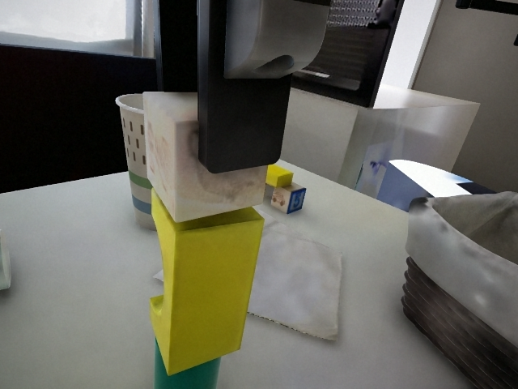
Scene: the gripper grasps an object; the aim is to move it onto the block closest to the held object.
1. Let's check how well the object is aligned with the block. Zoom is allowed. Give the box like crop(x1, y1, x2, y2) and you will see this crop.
crop(100, 90, 300, 290)
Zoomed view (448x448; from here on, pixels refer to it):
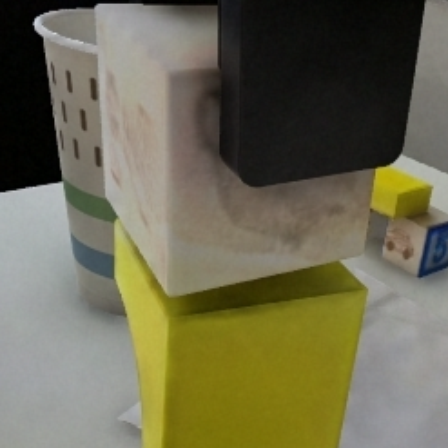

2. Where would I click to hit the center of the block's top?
[237, 252]

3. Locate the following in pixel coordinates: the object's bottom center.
[231, 226]

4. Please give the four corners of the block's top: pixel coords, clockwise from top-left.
[112, 218], [286, 206], [371, 289], [168, 318]

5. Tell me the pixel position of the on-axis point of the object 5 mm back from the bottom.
[232, 195]

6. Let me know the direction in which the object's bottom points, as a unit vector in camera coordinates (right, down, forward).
[-0.12, 0.86, 0.49]

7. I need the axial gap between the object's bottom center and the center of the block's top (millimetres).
5 mm

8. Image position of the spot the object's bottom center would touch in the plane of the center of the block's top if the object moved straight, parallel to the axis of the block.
[228, 254]

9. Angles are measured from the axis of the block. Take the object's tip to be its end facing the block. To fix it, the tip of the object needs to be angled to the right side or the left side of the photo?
It needs to be angled to the left side.

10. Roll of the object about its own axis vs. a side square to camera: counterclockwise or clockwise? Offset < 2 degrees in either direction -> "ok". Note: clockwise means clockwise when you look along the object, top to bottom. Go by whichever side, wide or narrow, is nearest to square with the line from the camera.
counterclockwise

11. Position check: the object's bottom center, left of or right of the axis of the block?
left

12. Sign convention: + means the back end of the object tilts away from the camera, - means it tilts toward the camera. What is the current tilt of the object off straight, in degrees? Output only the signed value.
-5

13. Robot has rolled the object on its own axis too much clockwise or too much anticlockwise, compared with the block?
anticlockwise

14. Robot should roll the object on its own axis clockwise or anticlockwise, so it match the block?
clockwise

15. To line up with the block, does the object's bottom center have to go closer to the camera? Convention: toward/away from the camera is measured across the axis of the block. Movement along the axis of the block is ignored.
no

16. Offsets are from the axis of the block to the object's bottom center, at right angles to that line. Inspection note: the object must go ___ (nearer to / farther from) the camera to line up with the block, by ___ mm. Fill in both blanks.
Farther from, 1 mm
